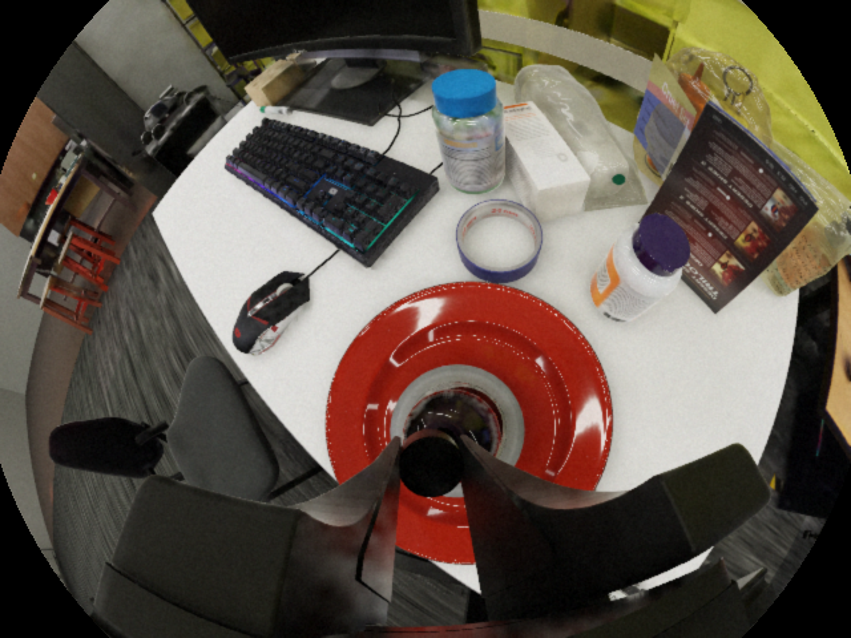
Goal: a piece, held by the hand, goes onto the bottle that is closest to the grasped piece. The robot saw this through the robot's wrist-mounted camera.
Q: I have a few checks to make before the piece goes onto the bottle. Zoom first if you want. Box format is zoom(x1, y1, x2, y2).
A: zoom(350, 410, 490, 550)
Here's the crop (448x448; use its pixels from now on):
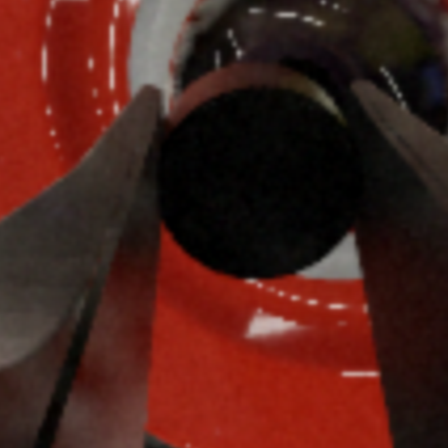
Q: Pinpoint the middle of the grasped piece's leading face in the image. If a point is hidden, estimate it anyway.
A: (252, 150)
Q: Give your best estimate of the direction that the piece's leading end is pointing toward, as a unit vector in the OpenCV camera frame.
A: [-0.04, 0.22, 0.98]
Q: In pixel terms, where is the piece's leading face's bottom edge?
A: (252, 237)
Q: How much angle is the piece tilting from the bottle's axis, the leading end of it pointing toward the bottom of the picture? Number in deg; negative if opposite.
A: -5
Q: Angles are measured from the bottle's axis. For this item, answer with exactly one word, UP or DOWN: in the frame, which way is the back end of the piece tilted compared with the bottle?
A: DOWN
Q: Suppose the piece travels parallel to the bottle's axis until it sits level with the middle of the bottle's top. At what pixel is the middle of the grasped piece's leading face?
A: (262, 143)
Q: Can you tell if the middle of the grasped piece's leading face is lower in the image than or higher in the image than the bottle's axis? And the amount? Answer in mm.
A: lower, 5 mm
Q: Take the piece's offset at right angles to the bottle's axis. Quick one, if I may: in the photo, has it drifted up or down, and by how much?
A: Down, 5 mm
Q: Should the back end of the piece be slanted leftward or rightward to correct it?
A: It should be slanted leftward.
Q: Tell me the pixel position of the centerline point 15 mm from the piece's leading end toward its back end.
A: (259, 175)
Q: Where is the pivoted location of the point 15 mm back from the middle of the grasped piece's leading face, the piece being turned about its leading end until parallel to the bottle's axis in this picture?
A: (230, 166)
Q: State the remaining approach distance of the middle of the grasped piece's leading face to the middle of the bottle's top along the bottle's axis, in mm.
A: Can't tell exactly when looking along the axis: about 3 to 20 mm. A look from the side would settle it.
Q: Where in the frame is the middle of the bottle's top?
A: (289, 110)
